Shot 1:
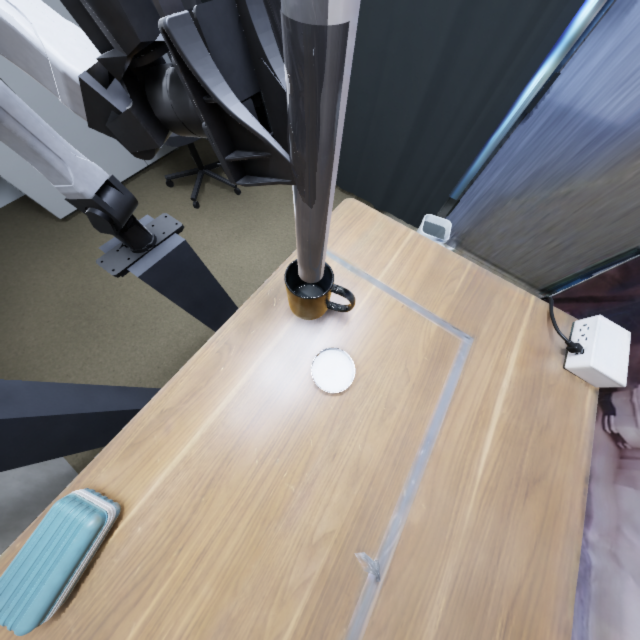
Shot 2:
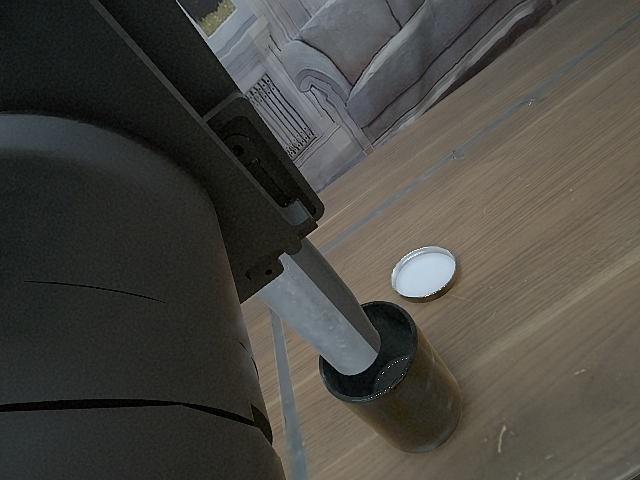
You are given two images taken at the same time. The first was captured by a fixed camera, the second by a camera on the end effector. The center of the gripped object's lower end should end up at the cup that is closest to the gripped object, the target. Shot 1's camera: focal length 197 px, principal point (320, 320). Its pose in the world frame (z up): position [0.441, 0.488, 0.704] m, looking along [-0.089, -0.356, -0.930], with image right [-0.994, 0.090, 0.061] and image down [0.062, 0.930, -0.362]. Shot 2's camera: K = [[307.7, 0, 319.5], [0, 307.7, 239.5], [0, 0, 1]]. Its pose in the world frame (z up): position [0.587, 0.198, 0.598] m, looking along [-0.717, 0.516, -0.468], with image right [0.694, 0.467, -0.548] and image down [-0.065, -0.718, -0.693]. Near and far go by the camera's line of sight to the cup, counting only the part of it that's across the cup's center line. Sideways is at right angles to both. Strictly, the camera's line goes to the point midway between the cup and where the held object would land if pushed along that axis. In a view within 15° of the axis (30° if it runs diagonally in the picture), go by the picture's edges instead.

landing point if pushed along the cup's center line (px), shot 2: (357, 350)
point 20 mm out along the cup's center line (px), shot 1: (309, 269)
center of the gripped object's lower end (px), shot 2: (356, 348)
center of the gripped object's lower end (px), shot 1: (311, 272)
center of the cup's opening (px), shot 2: (363, 345)

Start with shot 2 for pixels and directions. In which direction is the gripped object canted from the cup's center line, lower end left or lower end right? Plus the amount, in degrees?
right, 0.1 degrees
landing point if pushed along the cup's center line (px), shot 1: (311, 273)
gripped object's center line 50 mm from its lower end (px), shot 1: (311, 254)
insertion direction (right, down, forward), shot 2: [0.55, 0.69, 0.47]
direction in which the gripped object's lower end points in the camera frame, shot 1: [-0.06, 0.36, 0.93]
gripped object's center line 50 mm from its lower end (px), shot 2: (323, 313)
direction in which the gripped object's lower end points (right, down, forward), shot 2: [0.55, 0.69, 0.47]
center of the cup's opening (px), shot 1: (309, 276)
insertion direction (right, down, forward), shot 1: [-0.06, 0.36, 0.93]
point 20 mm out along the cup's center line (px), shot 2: (351, 331)
